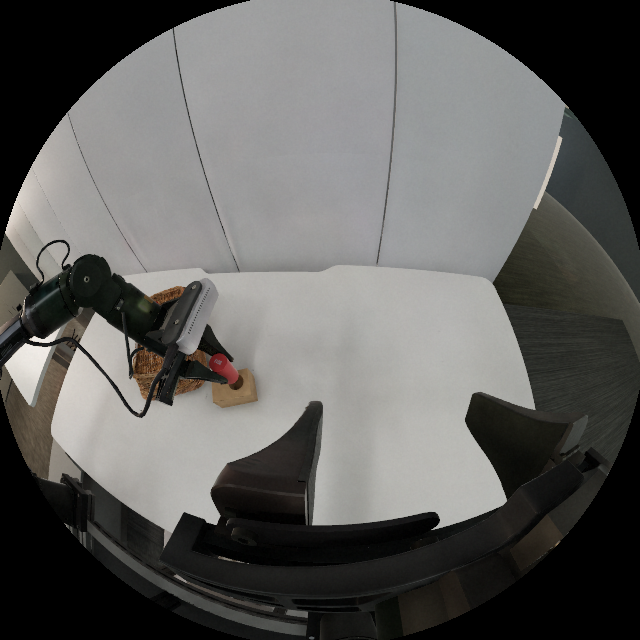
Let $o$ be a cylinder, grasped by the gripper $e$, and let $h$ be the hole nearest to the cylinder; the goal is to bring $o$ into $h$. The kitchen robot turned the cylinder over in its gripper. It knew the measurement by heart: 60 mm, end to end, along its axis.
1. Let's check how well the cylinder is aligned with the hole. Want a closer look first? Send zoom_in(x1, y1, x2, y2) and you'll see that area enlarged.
zoom_in(180, 340, 280, 440)
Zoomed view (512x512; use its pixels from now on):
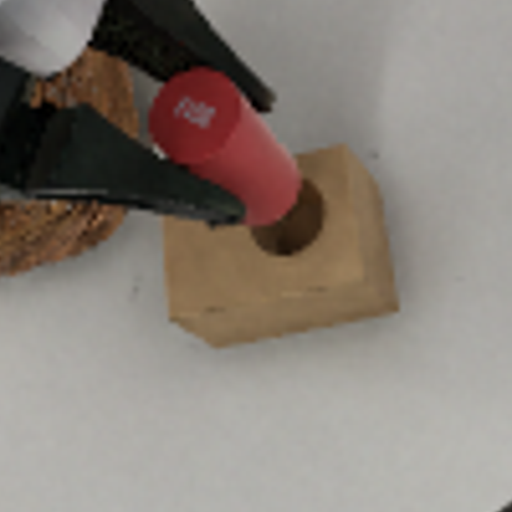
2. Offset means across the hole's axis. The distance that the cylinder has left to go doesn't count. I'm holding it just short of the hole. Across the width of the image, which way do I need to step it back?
To the left.
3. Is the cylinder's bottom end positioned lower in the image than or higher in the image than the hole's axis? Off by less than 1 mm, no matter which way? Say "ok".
Lower
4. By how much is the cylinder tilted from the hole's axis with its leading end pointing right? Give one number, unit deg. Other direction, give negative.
-4.9
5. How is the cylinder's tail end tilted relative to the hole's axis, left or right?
Right
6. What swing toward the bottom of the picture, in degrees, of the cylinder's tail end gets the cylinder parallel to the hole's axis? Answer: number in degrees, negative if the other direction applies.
-1.1
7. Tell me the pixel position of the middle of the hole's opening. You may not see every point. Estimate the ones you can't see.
[286, 215]
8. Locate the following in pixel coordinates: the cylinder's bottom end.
[258, 185]
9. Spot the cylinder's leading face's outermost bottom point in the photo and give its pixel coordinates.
[252, 227]
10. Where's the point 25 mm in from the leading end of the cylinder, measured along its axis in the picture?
[233, 156]
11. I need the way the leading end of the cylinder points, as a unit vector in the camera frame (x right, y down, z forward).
[-0.04, 0.56, 0.83]
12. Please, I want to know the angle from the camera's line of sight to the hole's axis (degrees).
30.1
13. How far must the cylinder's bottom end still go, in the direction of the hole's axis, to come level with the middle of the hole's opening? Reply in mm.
Hard to tell at this size: roughly 4 to 47 mm. A closer look would settle it.
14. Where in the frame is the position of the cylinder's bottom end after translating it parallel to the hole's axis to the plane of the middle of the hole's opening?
[298, 223]
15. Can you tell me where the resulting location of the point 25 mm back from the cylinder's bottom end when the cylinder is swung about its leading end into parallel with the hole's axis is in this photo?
[227, 154]
